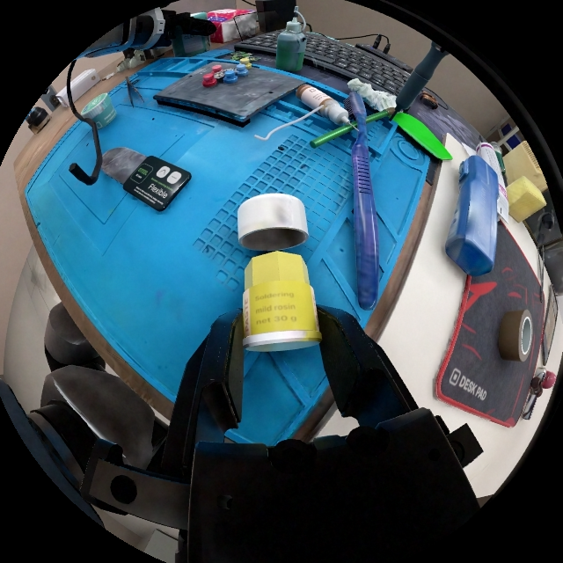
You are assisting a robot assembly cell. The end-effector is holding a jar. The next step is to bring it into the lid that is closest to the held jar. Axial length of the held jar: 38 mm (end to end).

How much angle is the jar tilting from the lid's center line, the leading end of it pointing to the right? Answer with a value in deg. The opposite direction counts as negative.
0

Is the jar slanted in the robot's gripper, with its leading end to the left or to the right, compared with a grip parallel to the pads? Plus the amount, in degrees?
left, 1 deg

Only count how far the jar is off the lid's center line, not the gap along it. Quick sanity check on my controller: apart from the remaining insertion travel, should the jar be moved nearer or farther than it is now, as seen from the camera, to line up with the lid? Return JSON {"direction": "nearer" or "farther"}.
{"direction": "nearer"}

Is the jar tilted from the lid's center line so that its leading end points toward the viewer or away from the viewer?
away

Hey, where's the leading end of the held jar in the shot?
(276, 267)

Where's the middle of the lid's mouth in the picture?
(273, 240)

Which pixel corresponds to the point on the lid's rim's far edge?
(274, 250)

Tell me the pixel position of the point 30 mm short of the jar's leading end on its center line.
(281, 328)

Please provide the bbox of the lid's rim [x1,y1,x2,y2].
[241, 228, 305, 250]

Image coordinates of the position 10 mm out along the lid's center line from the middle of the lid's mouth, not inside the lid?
(275, 260)

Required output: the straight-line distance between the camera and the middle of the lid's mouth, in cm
10.4 cm

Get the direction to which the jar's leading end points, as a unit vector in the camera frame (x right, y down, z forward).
[-0.09, -0.91, 0.41]

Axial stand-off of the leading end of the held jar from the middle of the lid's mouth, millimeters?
13 mm

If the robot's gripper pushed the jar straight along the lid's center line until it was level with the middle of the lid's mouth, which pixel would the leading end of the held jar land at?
(273, 242)
